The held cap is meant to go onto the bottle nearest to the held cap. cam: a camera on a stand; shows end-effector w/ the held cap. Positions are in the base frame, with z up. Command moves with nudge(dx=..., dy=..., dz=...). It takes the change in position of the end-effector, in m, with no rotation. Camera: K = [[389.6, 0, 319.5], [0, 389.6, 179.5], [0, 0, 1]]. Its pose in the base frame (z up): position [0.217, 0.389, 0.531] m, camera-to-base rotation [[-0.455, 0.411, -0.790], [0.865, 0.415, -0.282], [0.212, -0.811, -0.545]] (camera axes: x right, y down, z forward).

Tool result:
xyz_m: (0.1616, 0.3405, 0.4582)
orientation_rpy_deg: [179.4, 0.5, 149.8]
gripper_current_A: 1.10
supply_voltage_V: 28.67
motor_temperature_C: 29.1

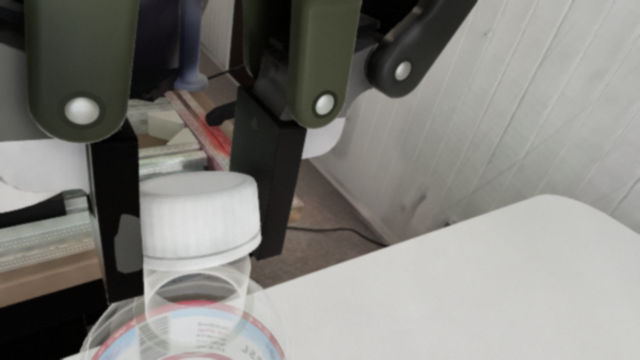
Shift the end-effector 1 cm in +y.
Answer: nudge(dx=0.0000, dy=0.0100, dz=0.0000)

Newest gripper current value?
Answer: 1.10 A
